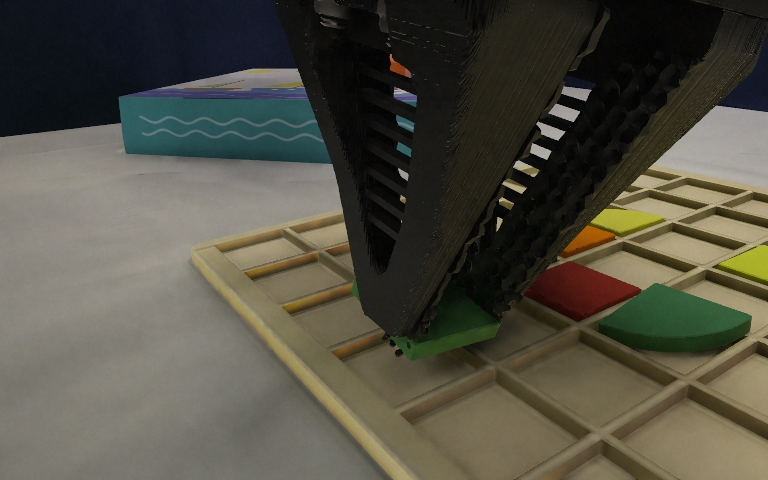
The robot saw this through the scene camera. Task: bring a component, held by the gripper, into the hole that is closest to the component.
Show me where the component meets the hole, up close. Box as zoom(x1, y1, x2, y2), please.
zoom(260, 170, 560, 470)
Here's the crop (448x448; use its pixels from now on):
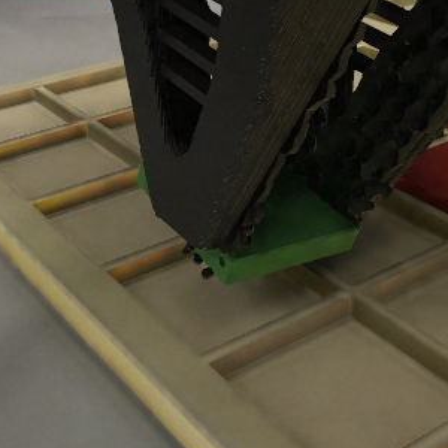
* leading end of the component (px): x=242, y=215
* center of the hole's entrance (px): x=219, y=280
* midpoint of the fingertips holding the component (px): x=254, y=223
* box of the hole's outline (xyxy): [103, 221, 342, 355]
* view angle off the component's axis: 55 deg
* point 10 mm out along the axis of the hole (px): x=218, y=225
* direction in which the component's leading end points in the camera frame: [-0.23, 0.84, 0.49]
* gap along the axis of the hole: 10.1 mm
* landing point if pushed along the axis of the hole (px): x=243, y=269
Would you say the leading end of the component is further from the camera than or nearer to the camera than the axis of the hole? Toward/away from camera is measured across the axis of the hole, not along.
further
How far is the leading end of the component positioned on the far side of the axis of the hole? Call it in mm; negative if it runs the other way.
3.1
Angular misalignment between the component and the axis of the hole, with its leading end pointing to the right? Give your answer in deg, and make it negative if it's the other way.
-16
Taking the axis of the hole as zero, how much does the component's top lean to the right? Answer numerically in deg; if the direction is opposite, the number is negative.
16
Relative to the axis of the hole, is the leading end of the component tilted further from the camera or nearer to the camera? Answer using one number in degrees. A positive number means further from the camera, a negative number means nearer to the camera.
8
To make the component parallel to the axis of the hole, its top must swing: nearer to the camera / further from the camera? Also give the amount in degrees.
8 deg further
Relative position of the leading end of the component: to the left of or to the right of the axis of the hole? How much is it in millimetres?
3.9 mm right
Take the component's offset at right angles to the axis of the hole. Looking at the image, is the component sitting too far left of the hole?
No
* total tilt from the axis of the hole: 18 deg
